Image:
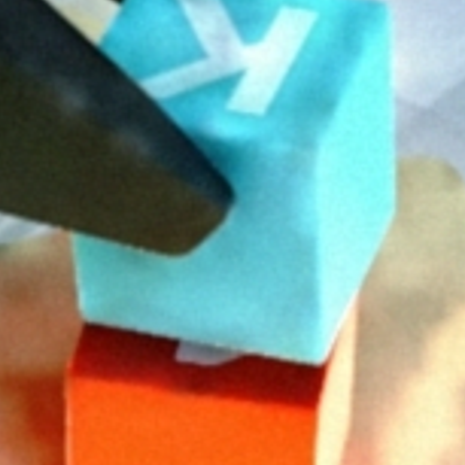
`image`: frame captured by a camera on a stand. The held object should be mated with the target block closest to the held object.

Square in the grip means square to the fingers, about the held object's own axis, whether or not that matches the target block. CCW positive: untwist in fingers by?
-2.0°
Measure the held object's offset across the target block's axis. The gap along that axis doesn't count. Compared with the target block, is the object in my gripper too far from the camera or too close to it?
It's too far from the camera.
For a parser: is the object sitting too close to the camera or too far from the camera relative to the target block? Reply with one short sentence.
It is too far from the camera.
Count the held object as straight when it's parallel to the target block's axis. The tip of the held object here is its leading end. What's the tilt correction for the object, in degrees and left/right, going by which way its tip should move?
4.2° left
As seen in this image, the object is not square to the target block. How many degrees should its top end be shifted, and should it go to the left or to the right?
4.2 degrees, to the right
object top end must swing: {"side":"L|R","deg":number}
{"side":"R","deg":4.2}
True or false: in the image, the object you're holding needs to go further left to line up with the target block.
True
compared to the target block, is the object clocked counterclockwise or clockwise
clockwise
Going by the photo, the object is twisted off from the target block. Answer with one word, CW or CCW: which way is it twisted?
CW
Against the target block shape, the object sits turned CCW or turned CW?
CW
